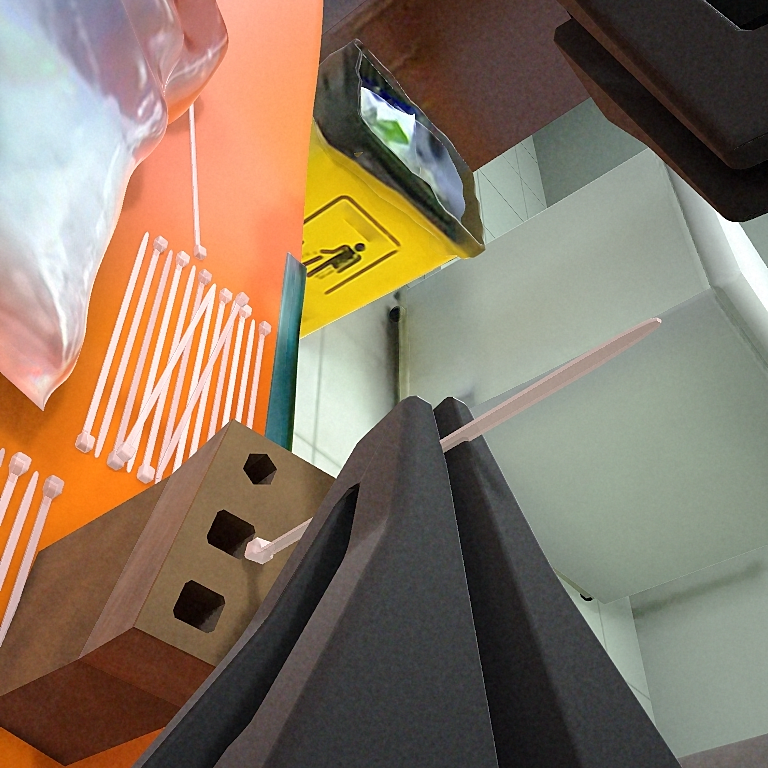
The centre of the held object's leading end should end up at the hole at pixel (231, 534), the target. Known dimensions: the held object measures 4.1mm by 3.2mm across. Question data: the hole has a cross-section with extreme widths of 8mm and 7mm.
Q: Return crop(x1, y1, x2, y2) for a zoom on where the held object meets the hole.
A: crop(220, 460, 370, 610)
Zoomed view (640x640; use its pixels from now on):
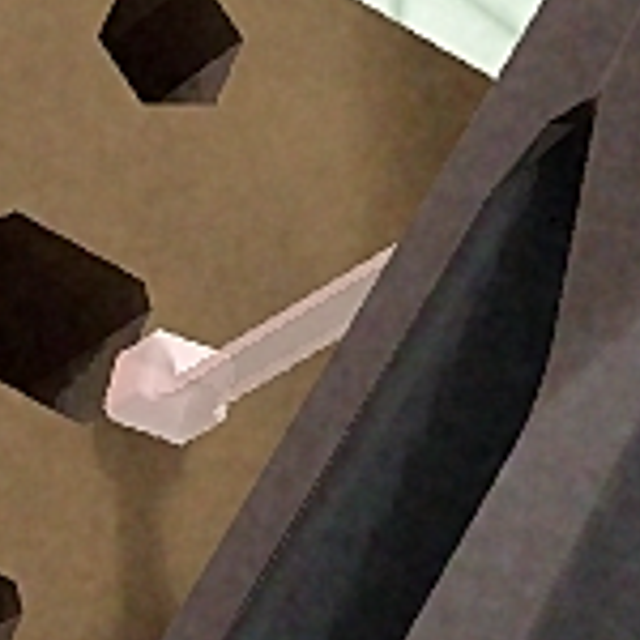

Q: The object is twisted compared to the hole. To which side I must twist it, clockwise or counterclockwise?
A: Clockwise

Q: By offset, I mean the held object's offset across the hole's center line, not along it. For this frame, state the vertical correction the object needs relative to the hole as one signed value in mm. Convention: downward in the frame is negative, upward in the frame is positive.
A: +3.2 mm

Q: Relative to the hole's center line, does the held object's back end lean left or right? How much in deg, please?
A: 1° left

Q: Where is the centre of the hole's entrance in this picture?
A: (48, 317)

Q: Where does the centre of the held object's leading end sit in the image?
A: (149, 400)

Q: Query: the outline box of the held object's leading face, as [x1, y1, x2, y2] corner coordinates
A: [96, 349, 202, 451]

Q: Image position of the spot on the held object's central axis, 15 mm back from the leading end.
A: (300, 309)

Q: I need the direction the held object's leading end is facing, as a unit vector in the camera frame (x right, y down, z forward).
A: [-0.50, 0.38, 0.78]

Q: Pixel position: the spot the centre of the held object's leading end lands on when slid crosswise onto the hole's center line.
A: (57, 311)

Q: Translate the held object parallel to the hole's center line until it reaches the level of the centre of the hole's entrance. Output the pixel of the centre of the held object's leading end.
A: (140, 405)

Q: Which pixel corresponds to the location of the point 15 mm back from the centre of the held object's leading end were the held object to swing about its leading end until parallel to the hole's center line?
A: (303, 309)
